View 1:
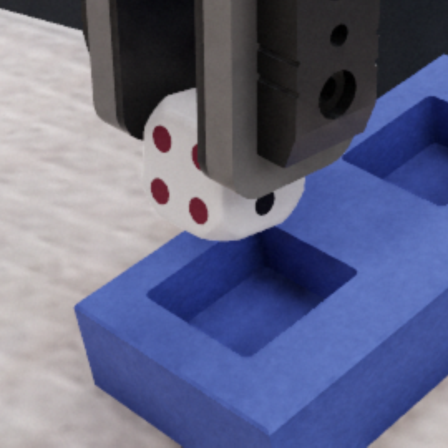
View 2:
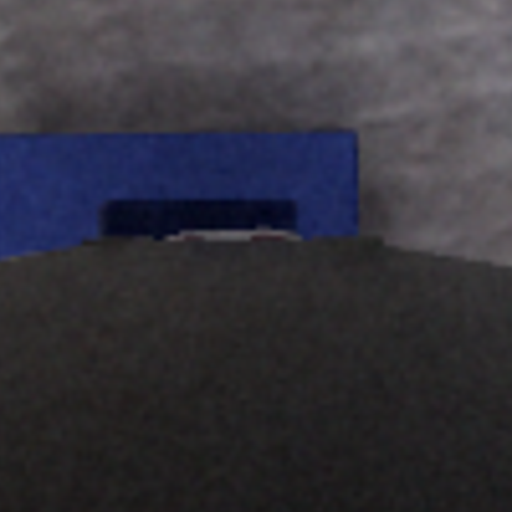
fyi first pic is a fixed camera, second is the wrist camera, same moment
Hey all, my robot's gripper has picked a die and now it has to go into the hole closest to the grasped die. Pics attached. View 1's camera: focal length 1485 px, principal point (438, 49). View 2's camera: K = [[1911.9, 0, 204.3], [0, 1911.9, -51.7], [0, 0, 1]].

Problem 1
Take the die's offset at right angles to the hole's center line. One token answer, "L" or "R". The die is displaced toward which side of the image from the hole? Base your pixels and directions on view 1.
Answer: L
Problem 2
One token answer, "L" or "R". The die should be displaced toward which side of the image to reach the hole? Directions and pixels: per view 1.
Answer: R
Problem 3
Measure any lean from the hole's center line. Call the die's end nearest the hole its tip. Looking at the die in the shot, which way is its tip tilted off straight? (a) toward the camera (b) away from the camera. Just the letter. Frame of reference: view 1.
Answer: a
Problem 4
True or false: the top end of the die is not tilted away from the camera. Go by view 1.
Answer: False
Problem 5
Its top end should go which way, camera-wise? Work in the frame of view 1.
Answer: Toward the camera.
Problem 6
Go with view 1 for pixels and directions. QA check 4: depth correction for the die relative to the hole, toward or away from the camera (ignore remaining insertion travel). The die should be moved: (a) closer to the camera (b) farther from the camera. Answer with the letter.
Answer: a
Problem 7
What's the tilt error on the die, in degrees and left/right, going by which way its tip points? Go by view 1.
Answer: 13° left
